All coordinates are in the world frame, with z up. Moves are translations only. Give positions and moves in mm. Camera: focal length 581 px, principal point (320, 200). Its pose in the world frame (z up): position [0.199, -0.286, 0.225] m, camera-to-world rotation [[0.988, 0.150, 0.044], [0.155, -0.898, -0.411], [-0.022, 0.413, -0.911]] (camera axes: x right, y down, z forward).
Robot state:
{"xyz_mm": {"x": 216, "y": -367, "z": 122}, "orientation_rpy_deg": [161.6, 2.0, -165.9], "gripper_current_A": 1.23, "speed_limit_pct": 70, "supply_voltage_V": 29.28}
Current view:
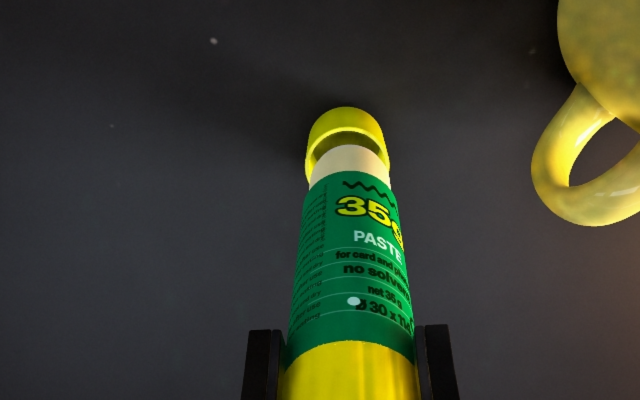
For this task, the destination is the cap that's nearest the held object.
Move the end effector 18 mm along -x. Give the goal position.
{"x": 198, "y": -367, "z": 122}
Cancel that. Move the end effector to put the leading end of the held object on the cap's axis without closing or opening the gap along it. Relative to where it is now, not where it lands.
{"x": -1, "y": 0, "z": 0}
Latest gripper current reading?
1.23 A
